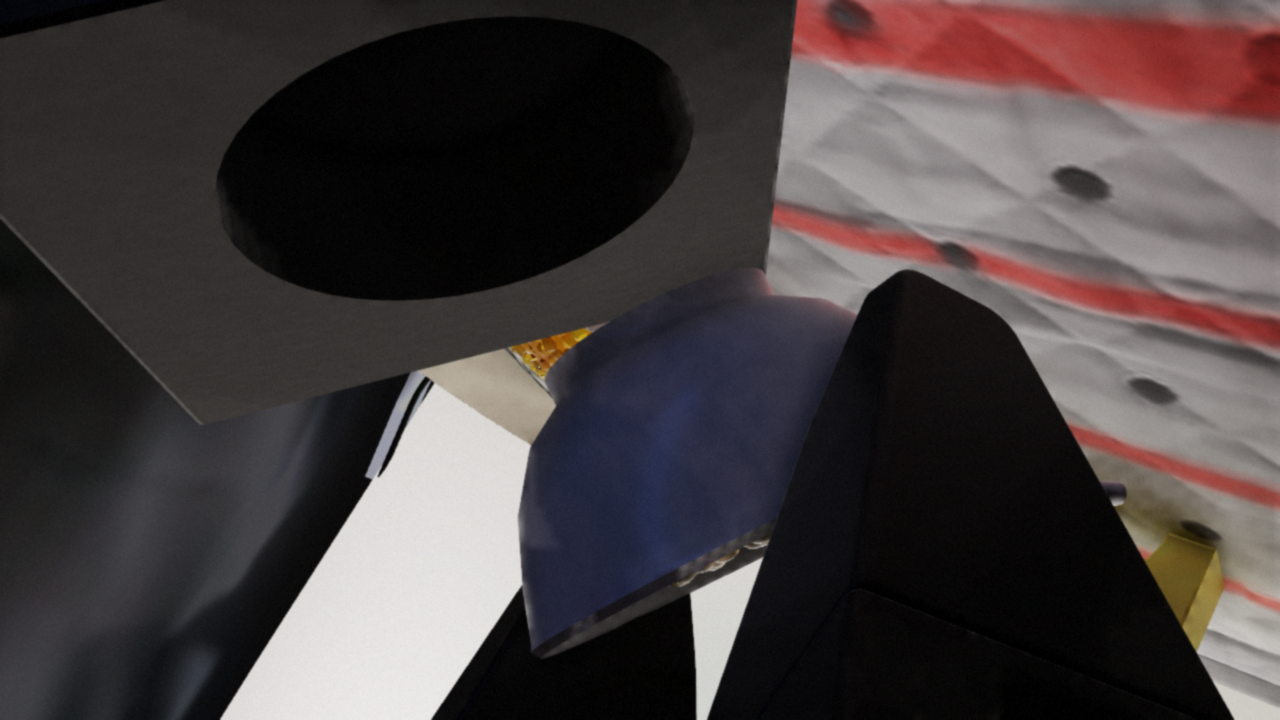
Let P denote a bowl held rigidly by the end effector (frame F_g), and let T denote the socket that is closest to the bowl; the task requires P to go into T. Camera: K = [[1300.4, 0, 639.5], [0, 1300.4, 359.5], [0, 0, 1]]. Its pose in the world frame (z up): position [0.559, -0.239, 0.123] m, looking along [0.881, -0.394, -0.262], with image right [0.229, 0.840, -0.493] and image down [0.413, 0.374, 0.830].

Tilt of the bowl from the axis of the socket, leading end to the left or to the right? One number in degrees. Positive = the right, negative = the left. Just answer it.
-11

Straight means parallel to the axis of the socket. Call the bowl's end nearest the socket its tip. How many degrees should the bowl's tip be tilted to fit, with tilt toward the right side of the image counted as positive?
11°
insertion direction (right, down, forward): [-0.26, -0.88, 0.40]
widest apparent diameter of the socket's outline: 486 px
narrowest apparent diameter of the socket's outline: 269 px

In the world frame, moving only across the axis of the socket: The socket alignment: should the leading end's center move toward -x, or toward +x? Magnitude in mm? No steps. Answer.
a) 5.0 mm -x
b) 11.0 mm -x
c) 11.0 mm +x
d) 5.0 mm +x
a
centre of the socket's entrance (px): (464, 179)

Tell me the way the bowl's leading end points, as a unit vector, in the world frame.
[-0.28, -0.78, -0.56]
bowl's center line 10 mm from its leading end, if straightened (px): (687, 437)

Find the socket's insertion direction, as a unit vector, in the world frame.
[-0.07, -0.70, -0.71]

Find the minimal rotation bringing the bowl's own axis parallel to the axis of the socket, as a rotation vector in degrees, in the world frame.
[9, -9, 8]

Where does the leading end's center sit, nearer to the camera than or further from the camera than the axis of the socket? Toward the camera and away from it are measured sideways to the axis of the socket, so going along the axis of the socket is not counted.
further

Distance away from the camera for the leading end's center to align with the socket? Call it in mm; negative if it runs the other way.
-3.3
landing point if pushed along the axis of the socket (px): (605, 162)
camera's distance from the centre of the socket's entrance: 11.5 cm
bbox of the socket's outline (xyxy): [217, 17, 693, 300]

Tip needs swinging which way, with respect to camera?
Away from the camera.

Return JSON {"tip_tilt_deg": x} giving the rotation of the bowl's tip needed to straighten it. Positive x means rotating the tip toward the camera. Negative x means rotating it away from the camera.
{"tip_tilt_deg": -11}
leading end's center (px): (655, 330)
